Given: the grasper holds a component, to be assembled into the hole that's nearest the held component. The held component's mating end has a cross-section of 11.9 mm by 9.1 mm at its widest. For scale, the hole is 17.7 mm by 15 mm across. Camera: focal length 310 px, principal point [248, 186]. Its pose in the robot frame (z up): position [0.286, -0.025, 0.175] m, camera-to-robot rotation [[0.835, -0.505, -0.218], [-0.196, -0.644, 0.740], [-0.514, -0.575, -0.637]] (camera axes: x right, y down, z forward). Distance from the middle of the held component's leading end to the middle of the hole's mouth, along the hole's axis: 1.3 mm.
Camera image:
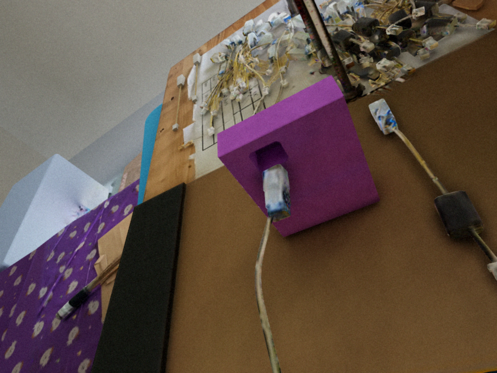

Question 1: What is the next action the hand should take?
Swing the component's back end 3.0° right and 3.0° to the near side, pivoting on its leading end. Twist it 7.9° clockwise, as seen from its back end. Move the component 9.5 mm to the near side. Then guide it straight in.

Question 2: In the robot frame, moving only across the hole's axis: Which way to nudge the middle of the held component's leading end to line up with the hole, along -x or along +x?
+x

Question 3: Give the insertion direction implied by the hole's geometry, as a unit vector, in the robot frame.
[0.13, 0.99, 0.00]

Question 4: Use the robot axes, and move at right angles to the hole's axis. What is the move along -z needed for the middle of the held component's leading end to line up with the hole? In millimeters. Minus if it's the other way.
-9.5

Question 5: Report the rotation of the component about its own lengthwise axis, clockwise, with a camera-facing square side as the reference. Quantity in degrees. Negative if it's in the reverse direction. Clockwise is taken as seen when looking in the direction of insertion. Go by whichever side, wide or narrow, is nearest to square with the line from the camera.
-26.8

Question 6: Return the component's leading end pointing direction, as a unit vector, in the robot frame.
[0.20, 0.98, 0.03]

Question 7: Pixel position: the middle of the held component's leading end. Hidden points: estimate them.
[274, 171]

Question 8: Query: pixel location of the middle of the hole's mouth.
[268, 157]

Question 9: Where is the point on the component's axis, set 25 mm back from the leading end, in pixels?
[279, 208]

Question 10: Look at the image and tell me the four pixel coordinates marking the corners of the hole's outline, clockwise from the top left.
[247, 154], [278, 139], [290, 159], [260, 172]

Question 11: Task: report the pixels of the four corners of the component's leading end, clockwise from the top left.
[261, 171], [279, 161], [288, 171], [270, 180]

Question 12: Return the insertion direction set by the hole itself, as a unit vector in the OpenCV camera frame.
[-0.09, -0.70, 0.70]

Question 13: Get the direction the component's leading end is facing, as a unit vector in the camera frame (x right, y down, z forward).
[-0.04, -0.75, 0.66]

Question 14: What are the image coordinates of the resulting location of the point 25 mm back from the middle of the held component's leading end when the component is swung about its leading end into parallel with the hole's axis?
[282, 206]

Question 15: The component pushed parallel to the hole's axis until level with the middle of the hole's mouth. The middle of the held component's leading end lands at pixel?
[274, 169]
